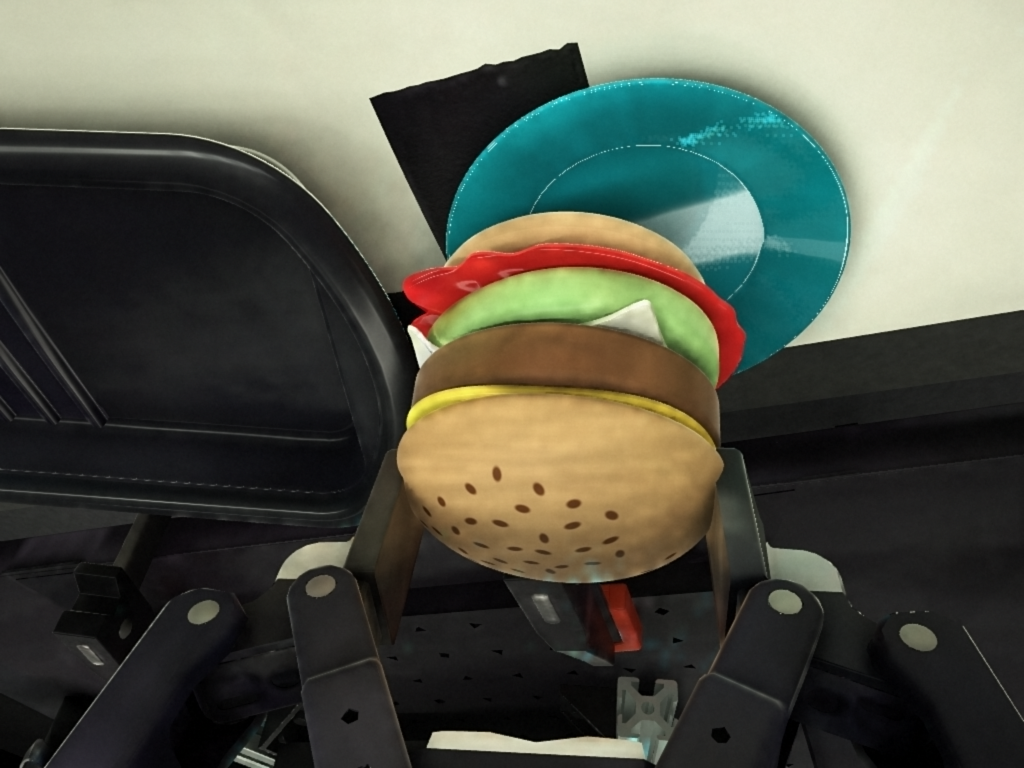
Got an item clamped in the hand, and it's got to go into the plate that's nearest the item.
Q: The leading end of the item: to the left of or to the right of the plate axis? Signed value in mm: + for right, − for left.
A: -17.1
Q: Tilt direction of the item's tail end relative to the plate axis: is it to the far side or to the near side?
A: Far side
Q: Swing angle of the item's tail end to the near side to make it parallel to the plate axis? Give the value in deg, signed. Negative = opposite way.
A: 12.4
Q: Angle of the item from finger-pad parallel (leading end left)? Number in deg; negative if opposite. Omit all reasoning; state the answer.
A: -2.1
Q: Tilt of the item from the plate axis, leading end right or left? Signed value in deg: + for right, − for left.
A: 0.8
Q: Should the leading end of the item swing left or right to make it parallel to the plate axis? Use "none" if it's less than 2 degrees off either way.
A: none
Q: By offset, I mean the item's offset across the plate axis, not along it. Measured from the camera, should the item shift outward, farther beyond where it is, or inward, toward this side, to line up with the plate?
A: Outward
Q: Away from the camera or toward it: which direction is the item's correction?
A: Away from the camera.
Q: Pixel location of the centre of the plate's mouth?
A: (641,263)
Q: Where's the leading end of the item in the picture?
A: (571,288)
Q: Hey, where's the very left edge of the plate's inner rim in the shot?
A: (457,262)
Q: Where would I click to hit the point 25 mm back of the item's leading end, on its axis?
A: (565,378)
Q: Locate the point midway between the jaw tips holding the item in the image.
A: (561,468)
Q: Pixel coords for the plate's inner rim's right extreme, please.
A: (835,265)
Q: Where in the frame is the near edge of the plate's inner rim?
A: (653,90)
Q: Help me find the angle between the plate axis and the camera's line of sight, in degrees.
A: 40.9 degrees
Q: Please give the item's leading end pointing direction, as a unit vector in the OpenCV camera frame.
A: [0.09, -0.88, 0.47]
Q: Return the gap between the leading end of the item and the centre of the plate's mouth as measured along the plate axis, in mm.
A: 12.0 mm
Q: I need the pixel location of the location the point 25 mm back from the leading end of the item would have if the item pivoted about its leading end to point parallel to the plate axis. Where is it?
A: (566,364)
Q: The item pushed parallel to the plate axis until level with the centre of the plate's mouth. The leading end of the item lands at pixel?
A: (573,256)
